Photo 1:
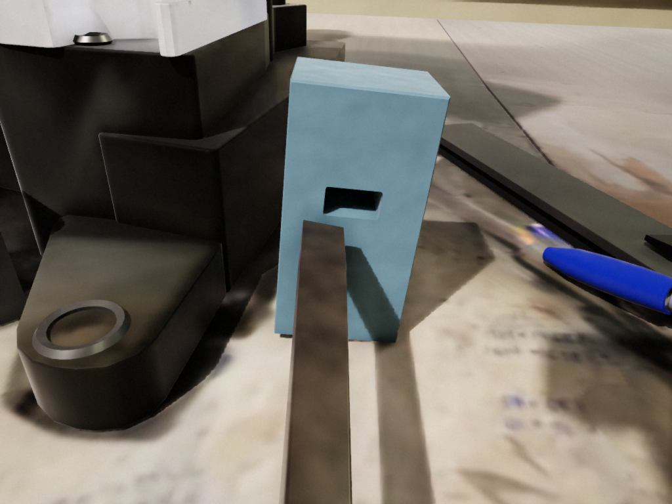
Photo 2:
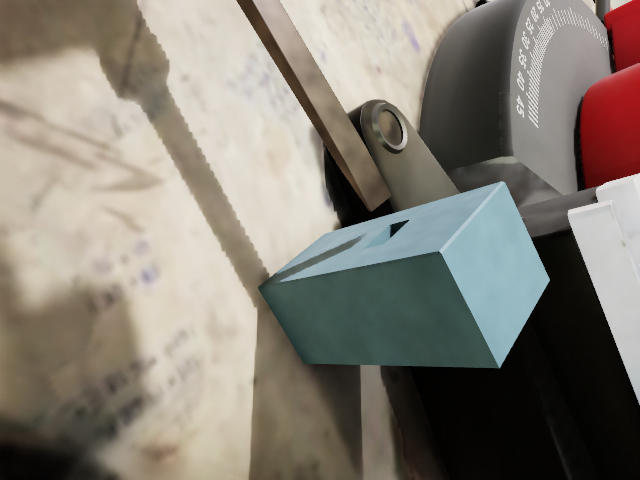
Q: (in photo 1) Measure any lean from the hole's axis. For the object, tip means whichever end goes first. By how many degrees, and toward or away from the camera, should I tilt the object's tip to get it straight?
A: 5 degrees, away from the camera.

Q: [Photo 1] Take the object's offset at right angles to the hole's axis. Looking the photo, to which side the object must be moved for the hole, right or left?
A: Right

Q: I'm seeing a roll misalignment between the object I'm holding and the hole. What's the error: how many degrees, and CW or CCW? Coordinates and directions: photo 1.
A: 6° CW

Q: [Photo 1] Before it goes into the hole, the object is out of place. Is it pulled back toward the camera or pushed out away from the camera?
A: Pushed out
